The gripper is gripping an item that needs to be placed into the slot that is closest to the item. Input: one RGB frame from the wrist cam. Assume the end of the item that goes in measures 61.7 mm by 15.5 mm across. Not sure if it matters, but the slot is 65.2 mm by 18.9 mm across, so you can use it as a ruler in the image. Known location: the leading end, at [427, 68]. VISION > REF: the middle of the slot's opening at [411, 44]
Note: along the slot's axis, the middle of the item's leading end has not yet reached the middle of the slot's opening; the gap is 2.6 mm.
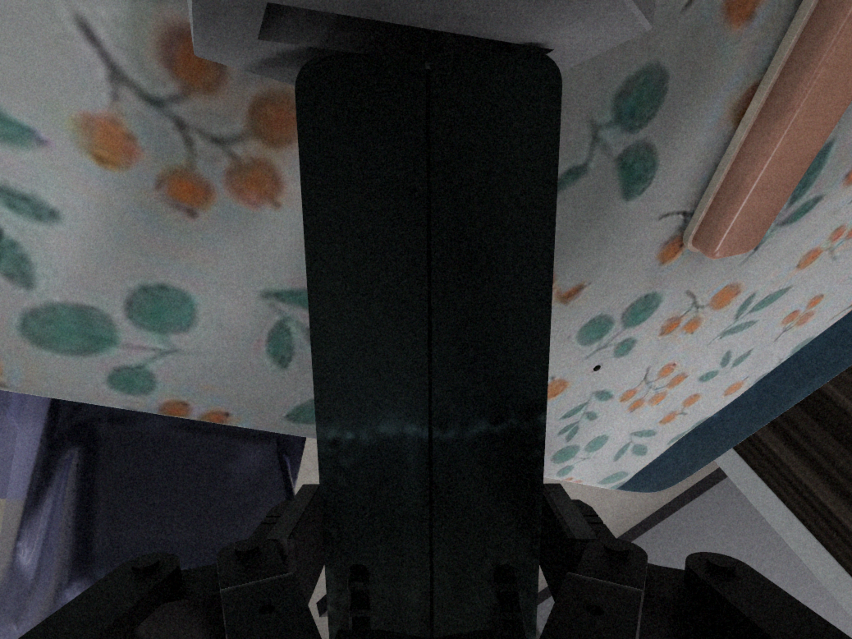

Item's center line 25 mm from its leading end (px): [428, 178]
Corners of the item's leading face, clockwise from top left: [304, 56], [551, 51], [537, 78], [320, 82]
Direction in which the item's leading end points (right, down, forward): [-0.01, -0.97, -0.23]
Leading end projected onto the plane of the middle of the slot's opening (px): [427, 55]
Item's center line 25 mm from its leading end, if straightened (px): [428, 179]
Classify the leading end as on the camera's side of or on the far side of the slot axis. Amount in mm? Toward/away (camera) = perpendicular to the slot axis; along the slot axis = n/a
7.0 mm to the far side
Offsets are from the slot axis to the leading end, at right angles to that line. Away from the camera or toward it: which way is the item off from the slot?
away
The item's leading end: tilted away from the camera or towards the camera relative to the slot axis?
Away
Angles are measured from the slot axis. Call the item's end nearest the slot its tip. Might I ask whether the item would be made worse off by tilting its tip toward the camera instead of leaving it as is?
No
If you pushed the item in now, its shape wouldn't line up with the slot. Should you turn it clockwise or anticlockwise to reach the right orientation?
Turn it clockwise.
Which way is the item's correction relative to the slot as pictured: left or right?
Left
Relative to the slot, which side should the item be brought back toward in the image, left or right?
Left
